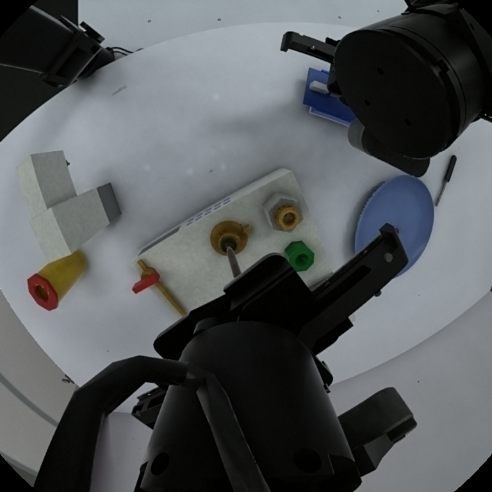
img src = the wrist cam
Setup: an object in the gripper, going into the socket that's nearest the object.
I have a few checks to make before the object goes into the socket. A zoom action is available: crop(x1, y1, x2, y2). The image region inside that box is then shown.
crop(190, 190, 290, 290)
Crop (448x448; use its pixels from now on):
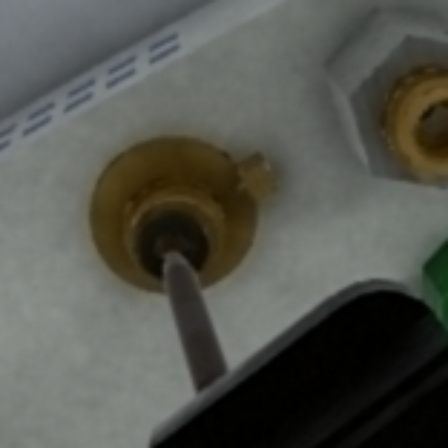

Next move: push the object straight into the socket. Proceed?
No. Tilt the object's rear end 6 degrees left and 2 degrees towards the camera, pivoting on its leading end. Then guide it straight in.

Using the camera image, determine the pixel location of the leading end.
x=172, y=257

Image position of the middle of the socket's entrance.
x=172, y=251

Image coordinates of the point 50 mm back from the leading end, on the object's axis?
x=208, y=370

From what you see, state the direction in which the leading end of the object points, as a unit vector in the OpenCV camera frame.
[-0.21, -0.44, 0.88]

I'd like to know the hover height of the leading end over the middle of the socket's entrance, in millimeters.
2 mm

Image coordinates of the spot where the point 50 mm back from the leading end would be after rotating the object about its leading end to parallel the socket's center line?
x=181, y=365

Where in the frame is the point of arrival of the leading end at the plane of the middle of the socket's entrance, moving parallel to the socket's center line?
x=172, y=253
